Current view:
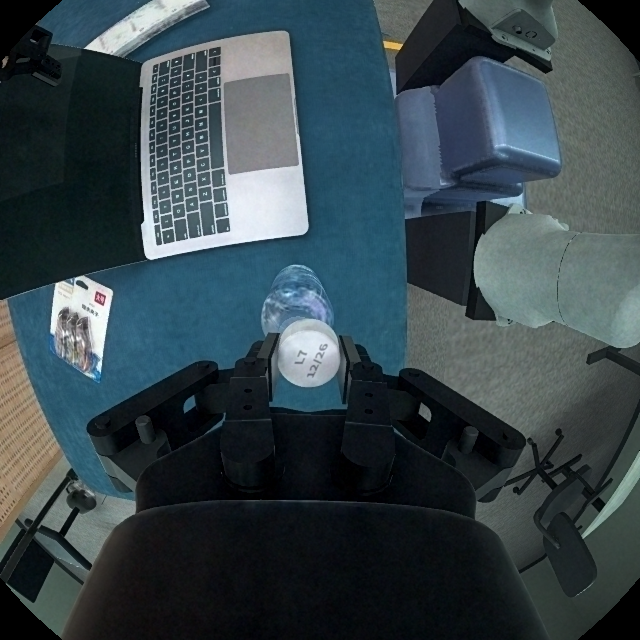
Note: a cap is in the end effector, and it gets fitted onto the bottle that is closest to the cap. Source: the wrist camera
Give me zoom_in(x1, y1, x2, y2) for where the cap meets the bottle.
zoom_in(250, 270, 380, 400)
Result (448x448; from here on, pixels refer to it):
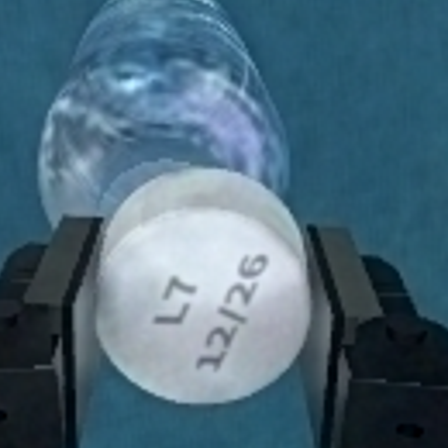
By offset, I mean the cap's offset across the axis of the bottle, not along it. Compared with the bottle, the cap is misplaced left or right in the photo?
Right
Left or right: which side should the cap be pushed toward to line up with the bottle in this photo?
left
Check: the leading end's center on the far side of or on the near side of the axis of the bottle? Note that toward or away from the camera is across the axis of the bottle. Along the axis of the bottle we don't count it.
near side
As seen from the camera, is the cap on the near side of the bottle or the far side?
near
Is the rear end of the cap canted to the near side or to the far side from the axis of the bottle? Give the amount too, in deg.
far side, 2°
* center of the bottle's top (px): [164, 226]
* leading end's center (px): [203, 263]
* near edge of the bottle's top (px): [158, 159]
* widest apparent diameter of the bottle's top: 137 px
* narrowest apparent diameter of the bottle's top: 127 px
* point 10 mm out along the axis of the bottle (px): [165, 244]
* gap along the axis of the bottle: 31 mm
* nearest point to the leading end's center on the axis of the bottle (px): [168, 290]
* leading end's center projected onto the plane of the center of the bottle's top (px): [194, 202]
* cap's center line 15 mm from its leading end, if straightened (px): [208, 300]
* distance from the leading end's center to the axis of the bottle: 7 mm
